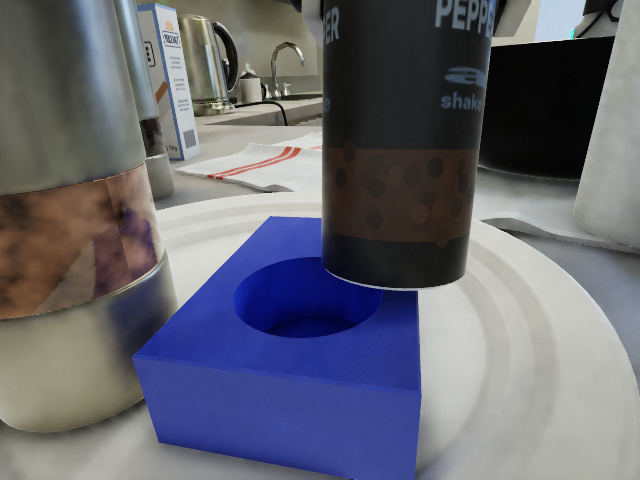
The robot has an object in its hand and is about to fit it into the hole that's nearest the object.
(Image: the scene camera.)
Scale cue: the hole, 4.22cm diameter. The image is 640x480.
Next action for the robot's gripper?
Swing the object's top 2° left and 9° towards the camera, pivoting on its leading end. Move the object 24 mm left and 5 mm towards the camera. Then guide it straight in.
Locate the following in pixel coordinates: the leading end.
[390, 265]
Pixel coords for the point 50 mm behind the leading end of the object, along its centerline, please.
[401, 76]
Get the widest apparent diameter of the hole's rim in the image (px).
150 px
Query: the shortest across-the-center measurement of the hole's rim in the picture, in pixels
80 px
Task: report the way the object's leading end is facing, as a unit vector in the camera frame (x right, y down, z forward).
[-0.01, 0.97, 0.26]
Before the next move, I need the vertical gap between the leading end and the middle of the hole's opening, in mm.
5 mm
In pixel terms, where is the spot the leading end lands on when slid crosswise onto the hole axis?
[307, 273]
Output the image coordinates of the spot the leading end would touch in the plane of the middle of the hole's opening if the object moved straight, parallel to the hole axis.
[390, 281]
